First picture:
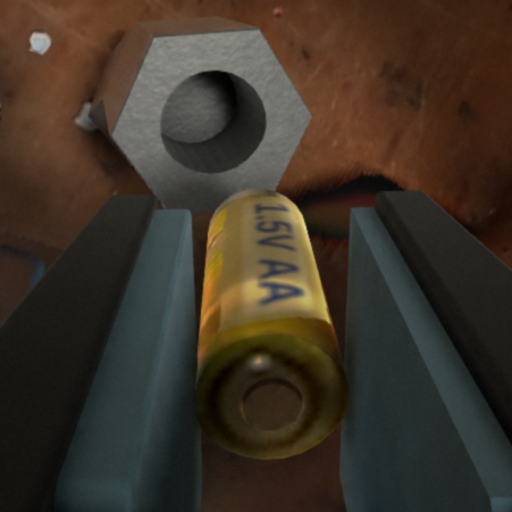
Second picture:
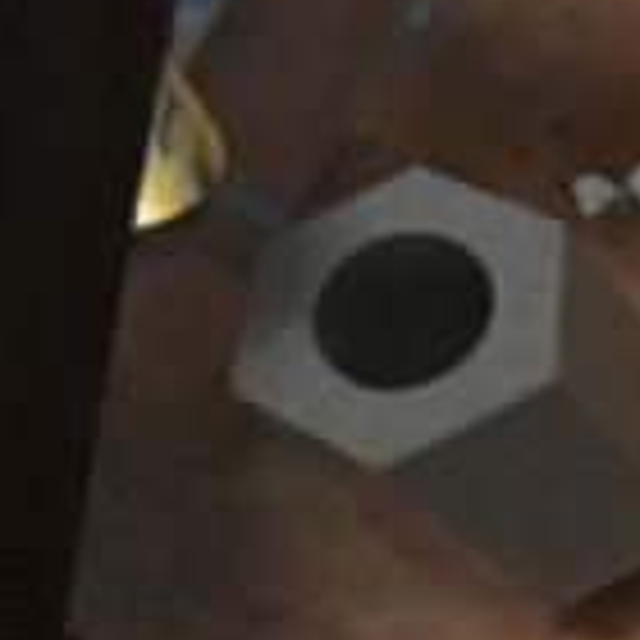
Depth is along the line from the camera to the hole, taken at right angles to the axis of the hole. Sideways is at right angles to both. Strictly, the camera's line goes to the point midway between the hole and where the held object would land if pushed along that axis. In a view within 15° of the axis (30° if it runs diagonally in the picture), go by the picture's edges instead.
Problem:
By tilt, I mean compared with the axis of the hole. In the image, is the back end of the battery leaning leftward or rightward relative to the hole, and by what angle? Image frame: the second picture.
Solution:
Rightward, 7°
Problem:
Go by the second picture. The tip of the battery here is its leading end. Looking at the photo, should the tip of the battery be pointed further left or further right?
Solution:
It should be pointed further right.
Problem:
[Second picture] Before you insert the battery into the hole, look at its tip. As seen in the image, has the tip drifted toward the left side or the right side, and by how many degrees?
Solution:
The left side, 7 degrees
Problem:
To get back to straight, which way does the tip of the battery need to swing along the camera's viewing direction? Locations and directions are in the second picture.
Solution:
Away from the camera
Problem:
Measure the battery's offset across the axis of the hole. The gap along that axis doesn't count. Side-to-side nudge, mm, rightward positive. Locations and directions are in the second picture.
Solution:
8.4 mm
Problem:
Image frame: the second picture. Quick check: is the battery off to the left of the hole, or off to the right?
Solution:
It's off to the left.
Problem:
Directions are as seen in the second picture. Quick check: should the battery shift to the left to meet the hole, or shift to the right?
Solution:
It should shift to the right.
